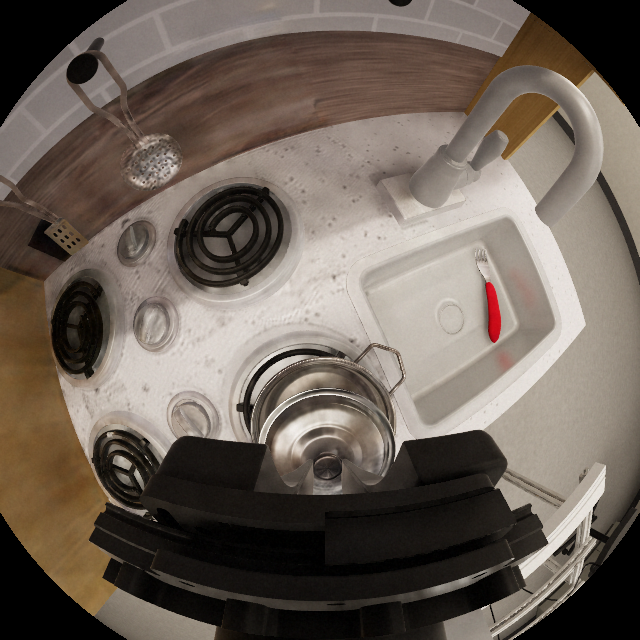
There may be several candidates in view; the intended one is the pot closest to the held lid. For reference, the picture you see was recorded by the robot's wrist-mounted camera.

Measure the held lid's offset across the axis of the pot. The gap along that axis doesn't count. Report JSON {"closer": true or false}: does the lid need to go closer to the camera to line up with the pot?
{"closer": true}
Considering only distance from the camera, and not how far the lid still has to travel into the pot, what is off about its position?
It is too far from the camera
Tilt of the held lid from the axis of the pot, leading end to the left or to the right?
right
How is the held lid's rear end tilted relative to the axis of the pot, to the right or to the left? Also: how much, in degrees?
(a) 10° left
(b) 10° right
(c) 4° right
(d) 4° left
d
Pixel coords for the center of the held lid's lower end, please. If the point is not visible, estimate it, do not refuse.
(327, 454)
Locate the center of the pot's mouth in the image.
(324, 430)
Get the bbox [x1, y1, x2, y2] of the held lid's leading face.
[258, 387, 395, 509]
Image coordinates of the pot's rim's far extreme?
(338, 489)
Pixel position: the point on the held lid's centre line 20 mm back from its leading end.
(327, 467)
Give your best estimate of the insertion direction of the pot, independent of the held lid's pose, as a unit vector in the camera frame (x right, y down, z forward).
[-0.06, 0.12, 0.99]
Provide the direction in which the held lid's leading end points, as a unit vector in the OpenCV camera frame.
[0.02, 0.12, 0.99]
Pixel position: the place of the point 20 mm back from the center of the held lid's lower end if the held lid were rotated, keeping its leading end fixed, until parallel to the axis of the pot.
(329, 467)
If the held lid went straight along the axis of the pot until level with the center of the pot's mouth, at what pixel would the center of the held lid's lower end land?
(326, 451)
